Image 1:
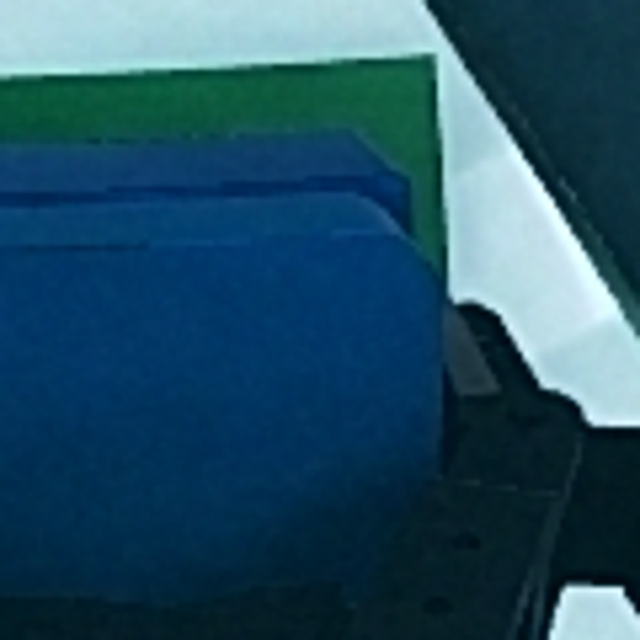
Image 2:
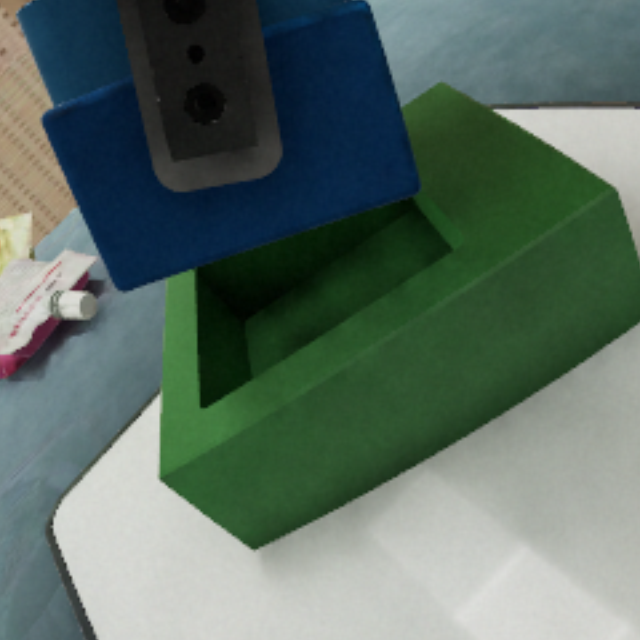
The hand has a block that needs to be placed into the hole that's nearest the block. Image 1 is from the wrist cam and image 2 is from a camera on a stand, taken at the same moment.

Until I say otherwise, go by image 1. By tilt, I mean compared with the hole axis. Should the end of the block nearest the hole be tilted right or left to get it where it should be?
right
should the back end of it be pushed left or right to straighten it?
left
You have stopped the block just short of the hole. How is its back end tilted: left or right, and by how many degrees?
Right, 7°
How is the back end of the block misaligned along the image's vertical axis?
Tilted down
